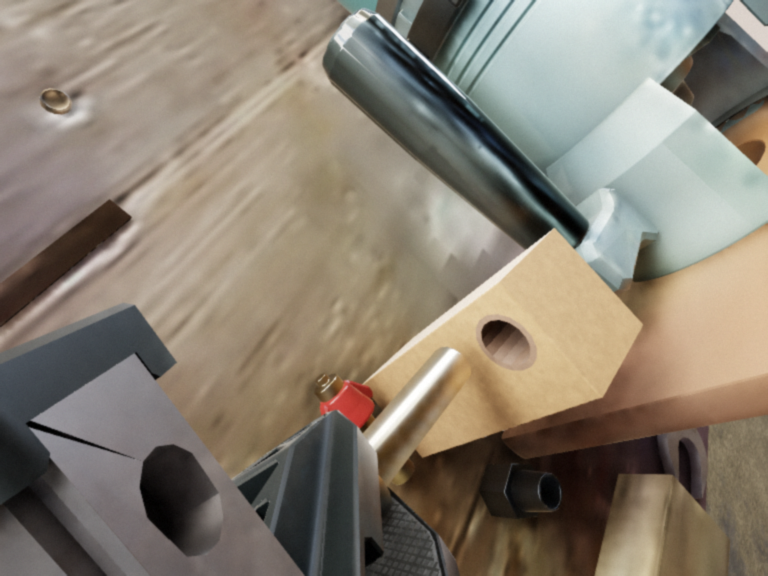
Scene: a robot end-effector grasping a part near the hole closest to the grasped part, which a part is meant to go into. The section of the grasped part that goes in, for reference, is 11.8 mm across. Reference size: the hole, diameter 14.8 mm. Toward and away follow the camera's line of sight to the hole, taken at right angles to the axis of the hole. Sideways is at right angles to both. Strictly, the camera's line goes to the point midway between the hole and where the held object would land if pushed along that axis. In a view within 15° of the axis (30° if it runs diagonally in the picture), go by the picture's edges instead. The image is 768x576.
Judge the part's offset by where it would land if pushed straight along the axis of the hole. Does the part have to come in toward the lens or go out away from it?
in
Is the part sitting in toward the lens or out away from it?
out
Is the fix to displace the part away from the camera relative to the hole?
No
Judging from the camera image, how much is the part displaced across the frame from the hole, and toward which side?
6.9 mm toward the left
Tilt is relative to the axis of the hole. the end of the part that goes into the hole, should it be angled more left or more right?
right
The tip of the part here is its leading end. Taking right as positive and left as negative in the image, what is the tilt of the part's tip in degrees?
-3°
